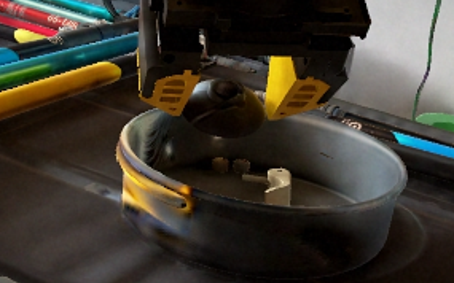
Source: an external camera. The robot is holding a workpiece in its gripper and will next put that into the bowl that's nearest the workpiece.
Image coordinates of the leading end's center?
(222, 110)

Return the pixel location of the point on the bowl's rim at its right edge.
(400, 166)

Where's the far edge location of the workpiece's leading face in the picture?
(228, 85)

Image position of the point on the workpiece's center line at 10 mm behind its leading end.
(225, 96)

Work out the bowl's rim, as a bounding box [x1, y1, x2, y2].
[128, 102, 400, 205]

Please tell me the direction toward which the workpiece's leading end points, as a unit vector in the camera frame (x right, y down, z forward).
[-0.13, 0.75, 0.65]

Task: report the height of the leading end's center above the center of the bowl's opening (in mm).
12

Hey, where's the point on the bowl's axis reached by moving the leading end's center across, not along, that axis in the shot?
(266, 126)

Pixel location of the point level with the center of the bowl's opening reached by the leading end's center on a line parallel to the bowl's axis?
(220, 130)

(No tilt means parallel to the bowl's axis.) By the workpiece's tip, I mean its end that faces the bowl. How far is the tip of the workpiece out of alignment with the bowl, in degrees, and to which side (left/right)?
4 degrees, left

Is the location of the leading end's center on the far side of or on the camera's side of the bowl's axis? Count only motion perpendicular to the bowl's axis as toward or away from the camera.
Far side

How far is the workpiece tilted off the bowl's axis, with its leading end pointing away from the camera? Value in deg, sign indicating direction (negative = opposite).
20

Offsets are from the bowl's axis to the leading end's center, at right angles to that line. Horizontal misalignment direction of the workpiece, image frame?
left

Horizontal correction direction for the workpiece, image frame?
right
